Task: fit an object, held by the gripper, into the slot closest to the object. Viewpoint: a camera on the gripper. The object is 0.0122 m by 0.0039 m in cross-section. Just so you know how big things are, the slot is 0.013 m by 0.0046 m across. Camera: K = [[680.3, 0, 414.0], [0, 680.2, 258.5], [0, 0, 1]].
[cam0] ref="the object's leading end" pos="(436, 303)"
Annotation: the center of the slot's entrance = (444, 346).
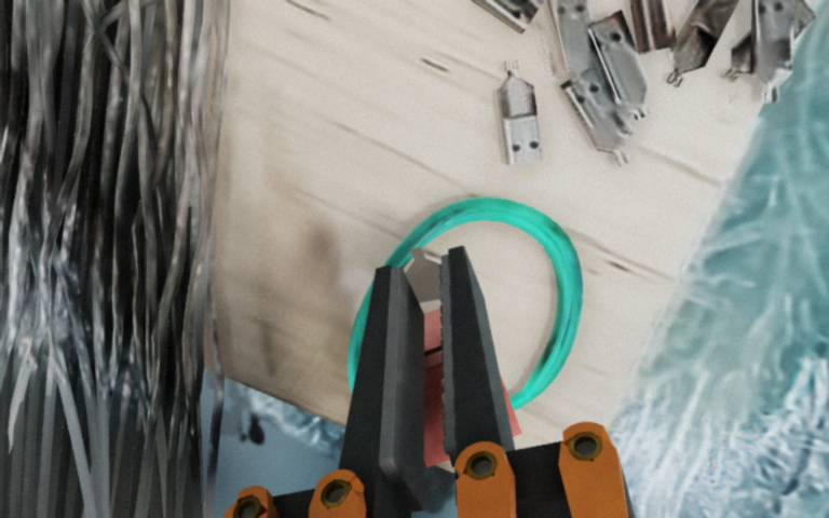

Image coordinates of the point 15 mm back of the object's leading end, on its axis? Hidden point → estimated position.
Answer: (419, 263)
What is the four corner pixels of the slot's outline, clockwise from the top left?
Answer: (423, 352), (464, 337), (466, 341), (423, 356)
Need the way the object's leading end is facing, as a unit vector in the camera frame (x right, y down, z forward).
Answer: [0.33, 0.77, 0.55]
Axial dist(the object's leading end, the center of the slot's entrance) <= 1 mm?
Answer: no
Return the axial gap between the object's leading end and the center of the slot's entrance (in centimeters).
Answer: 1.32 cm
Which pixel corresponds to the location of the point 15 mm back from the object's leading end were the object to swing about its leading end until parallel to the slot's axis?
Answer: (418, 254)
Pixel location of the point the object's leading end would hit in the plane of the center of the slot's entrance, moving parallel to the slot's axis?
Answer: (452, 345)
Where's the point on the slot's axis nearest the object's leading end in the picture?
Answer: (428, 305)
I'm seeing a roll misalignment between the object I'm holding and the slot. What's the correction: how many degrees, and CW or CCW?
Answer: 18° CCW
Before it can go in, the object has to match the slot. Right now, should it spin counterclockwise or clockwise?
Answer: counterclockwise
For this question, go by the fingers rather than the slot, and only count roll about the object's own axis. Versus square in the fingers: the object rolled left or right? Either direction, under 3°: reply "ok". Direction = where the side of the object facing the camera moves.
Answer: left
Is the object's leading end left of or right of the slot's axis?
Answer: right
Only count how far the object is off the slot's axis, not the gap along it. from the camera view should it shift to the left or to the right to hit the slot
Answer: to the left
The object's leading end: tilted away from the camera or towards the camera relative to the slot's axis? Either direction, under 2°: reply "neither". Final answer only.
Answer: away
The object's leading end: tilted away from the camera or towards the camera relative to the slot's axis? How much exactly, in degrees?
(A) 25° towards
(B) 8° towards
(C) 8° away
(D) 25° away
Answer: D
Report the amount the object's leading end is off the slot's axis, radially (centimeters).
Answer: 0.30 cm
